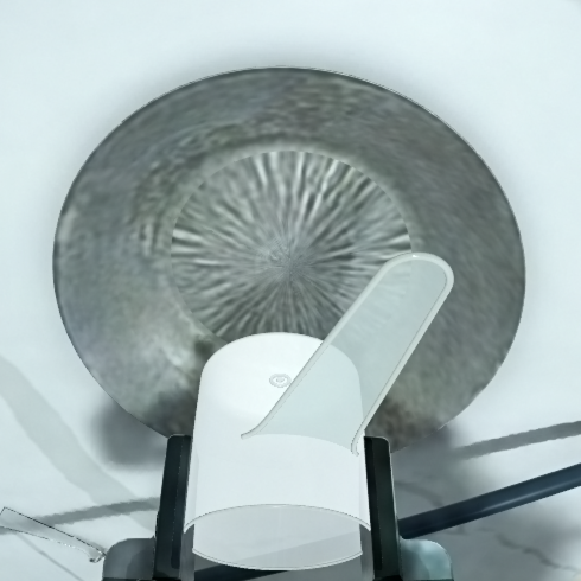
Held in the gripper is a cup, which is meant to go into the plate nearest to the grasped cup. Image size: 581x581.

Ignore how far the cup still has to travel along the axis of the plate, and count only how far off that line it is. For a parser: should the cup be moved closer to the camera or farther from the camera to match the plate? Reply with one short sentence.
It should be moved closer to the camera.
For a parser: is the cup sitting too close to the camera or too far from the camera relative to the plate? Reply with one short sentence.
It is too far from the camera.
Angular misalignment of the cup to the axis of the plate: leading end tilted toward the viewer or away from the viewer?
toward
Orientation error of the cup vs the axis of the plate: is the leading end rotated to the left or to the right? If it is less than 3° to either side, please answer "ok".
left
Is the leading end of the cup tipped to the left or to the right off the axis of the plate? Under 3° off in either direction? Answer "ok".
left
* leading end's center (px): (280, 378)
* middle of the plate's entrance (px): (283, 312)
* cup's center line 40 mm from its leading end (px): (278, 510)
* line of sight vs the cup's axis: 54°
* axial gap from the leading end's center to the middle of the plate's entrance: 6.8 mm
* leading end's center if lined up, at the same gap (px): (280, 327)
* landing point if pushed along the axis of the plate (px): (282, 363)
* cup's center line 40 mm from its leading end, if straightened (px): (267, 491)
